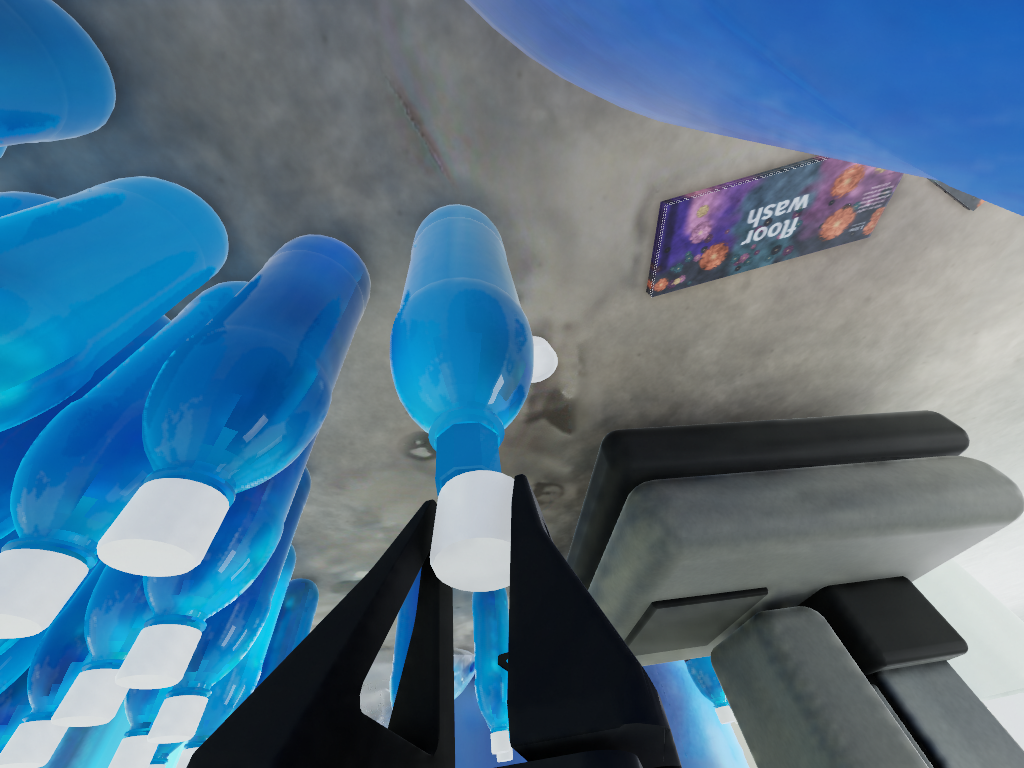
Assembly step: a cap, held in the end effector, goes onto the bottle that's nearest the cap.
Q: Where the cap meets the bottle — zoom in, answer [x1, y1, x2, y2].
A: [410, 440, 600, 630]
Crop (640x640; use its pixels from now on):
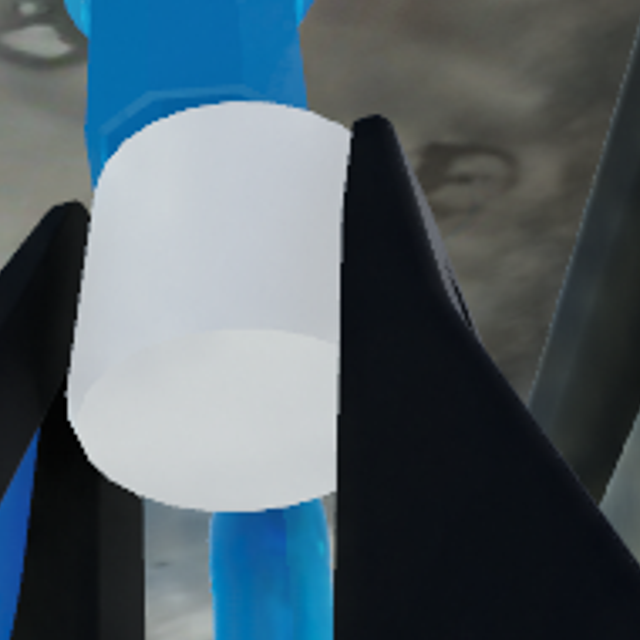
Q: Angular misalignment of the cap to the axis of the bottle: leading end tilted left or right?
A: Right
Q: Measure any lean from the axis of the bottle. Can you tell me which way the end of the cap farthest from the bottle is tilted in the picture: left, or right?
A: Left
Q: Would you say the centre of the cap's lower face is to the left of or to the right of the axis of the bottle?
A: Right
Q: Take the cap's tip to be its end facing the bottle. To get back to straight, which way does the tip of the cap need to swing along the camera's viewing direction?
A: Toward the camera
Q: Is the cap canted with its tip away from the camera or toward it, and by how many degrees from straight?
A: Tip away from the camera, 7°
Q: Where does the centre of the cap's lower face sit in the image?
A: (243, 206)
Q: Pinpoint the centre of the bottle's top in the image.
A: (199, 156)
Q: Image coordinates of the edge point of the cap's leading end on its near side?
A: (240, 101)
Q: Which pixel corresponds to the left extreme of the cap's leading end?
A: (94, 211)
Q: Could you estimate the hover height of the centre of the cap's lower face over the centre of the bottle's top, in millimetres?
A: 6.9 mm
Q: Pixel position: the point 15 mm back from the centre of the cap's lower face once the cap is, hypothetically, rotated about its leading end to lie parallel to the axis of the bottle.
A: (253, 344)
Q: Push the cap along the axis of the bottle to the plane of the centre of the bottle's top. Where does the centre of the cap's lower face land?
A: (239, 150)
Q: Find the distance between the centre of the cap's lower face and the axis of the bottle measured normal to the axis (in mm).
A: 4.3 mm
